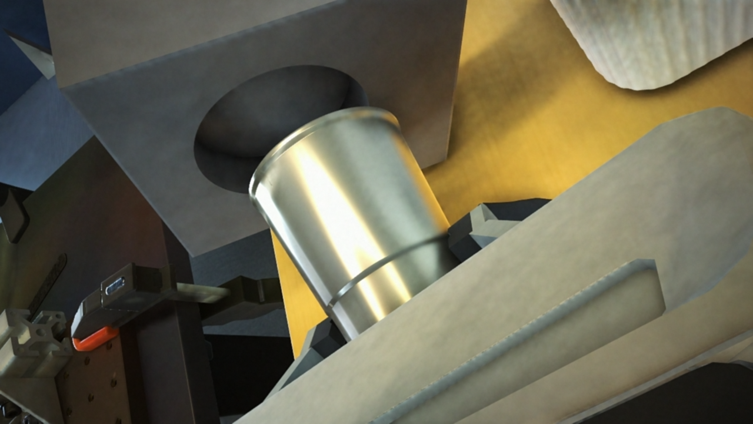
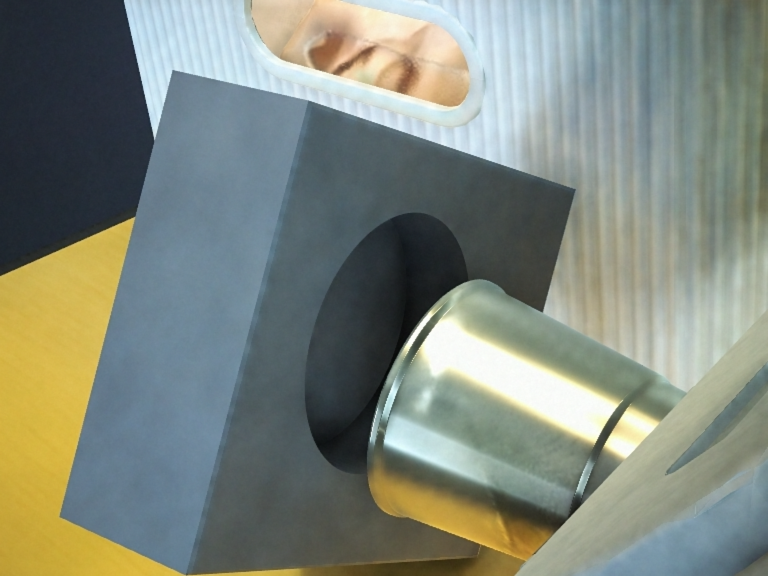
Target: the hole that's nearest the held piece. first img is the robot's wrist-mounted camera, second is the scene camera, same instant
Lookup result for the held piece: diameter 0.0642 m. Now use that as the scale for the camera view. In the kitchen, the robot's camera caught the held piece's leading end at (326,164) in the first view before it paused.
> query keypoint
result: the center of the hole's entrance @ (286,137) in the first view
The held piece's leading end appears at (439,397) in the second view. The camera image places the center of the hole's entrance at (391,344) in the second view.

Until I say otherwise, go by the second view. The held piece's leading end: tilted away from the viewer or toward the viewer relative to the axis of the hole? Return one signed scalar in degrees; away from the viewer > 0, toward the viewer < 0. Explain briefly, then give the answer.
Leading end at (439,397)
30 mm back along its center line: (541,442)
If it were straight, that would be at (539,431)
The difference has a component of 5.7 px away from the viewer
At about 1.91 px/mm, that's 5.7 / 1.91 = 3.0 mm
Its rear end leans asin(3.0 / 30) = 6° that way, so its leading end points toward the viewer
Final answer: -6
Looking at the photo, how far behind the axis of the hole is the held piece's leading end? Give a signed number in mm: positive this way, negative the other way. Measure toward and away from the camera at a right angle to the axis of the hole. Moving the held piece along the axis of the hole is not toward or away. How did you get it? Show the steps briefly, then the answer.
The second view: leading end at (439,397), hole at (391,344)
The first view: leading end at (326,164), hole at (286,137)
Let g be the gap along the axis, d the offset away from the second view's camera, and s the offset downward in the second view
s ≈ 8.9 mm
In the second view it looks 15.7 mm out along the axis: 0.83 g + 0.55 d - 0.01 s = 15.7
In the first view it looks 9.9 mm across the axis (right is positive): 0.98 d - 0.19 s = 9.9
Solving: g = 11.2 mm, d = 11.8 mm
Final answer: 11.8
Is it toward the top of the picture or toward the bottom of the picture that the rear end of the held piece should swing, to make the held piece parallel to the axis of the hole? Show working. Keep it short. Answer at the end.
Leading end at (439,397)
30 mm back along its center line: (541,442)
If it were straight, that would be at (539,431)
The difference has a component of 10.4 px toward the bottom of the picture
At about 4.09 px/mm, that's 10.4 / 4.09 = 2.5 mm
Its rear end leans asin(2.5 / 30) = 5° that way, so its leading end points toward the top of the picture
Final answer: Up
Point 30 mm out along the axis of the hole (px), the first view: (313,198)
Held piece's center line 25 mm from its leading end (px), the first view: (356,216)
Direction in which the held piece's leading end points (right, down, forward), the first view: [-0.48, -0.80, 0.37]
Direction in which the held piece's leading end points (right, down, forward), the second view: [-0.81, -0.34, 0.48]
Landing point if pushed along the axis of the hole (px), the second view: (405,385)
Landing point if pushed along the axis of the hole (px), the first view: (316,143)
